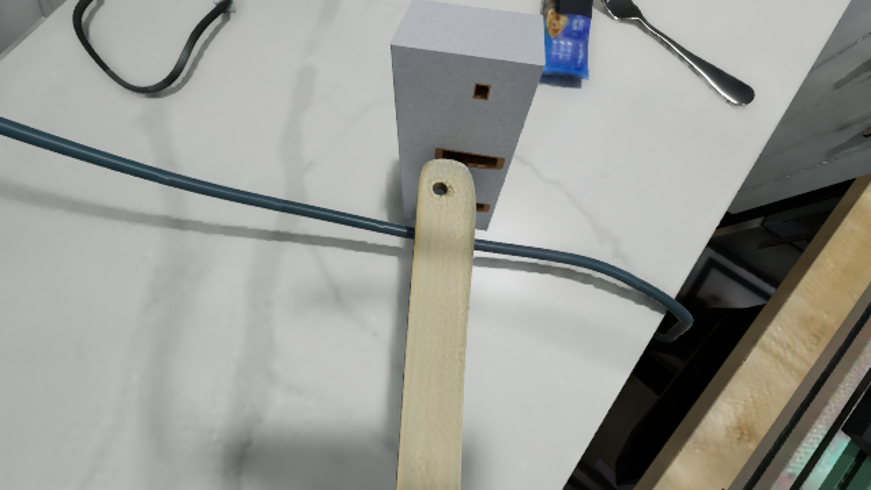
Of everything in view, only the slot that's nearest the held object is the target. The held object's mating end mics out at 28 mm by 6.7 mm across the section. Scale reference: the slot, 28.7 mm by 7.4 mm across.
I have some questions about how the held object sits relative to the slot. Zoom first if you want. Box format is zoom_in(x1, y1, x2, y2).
zoom_in(350, 100, 600, 350)
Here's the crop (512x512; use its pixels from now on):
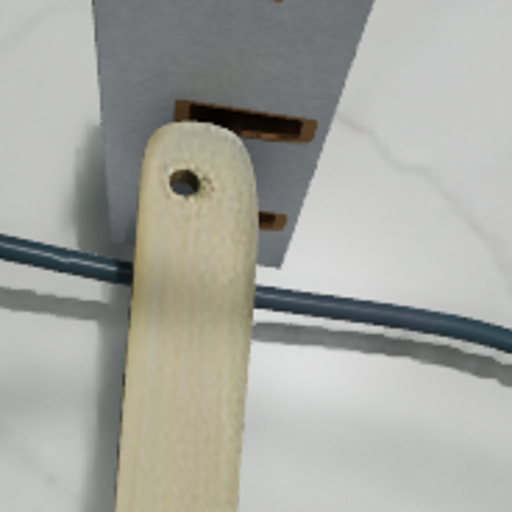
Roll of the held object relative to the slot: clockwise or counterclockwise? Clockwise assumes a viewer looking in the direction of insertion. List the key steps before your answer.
Across its leading end, its midline runs from (170, 124) to (228, 131)
Matched to the slot, that would run from (169, 126) to (228, 129)
So it's rolled about 6° clockwise
Answer: Clockwise
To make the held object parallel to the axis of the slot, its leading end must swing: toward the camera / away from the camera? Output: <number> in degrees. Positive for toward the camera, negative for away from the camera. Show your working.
Leading end at (199, 128)
50 mm back along its center line: (191, 318)
If it were straight, that would be at (162, 297)
The difference has a component of 19.7 px away from the camera
At about 2.38 px/mm, that's 19.7 / 2.38 = 8.3 mm
Its tail end leans asin(8.3 / 50) = 10° that way, so its leading end points toward the camera
Answer: -10
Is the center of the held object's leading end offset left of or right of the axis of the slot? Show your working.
Leading end at (199, 128), slot at (243, 123)
Gap along the axis ≈ 3.9 mm
Pushed straight in, it lands at (201, 117)
Its miss has a component of 42.8 px left
Scale that way ≈ 3.99 px/mm
Offset = 42.8 / 3.99 = 10.7 mm
Answer: Left
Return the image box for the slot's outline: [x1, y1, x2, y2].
[187, 104, 302, 139]
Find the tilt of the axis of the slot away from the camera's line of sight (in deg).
42°
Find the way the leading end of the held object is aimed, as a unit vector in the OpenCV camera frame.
[0.05, -0.93, 0.37]
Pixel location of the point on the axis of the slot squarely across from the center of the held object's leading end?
(242, 134)
